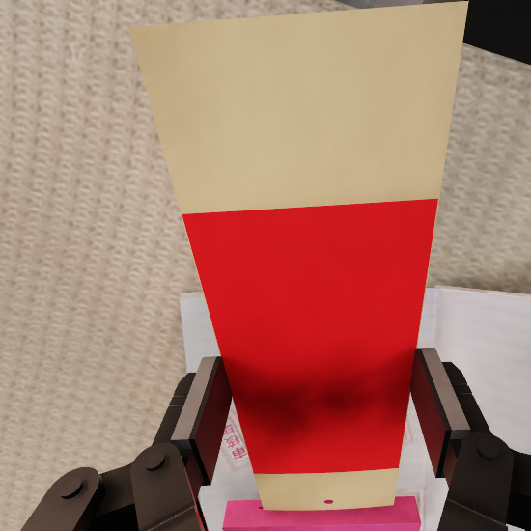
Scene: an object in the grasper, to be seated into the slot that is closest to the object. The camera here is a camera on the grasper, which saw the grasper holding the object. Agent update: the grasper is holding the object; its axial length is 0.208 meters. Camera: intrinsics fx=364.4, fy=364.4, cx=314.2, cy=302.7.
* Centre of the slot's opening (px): [323, 507]
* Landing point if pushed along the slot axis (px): [328, 511]
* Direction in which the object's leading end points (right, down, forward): [0.05, 0.81, 0.58]
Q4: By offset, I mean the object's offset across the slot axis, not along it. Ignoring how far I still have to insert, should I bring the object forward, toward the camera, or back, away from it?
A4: I should bring it back.
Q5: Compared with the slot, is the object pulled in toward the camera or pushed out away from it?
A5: Pulled in
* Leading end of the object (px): [328, 508]
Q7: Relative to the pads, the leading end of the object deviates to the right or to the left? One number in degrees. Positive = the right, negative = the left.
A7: 0
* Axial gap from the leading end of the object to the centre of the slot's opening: 3 mm
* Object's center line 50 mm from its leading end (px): [324, 454]
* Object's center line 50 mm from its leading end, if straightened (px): [326, 453]
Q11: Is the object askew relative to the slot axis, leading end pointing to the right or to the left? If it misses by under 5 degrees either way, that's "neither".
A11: neither
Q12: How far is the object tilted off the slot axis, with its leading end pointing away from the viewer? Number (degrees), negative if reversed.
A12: 1
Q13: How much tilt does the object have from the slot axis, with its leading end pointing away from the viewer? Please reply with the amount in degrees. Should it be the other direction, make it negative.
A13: 1
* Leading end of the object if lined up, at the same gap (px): [323, 505]
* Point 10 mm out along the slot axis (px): [323, 498]
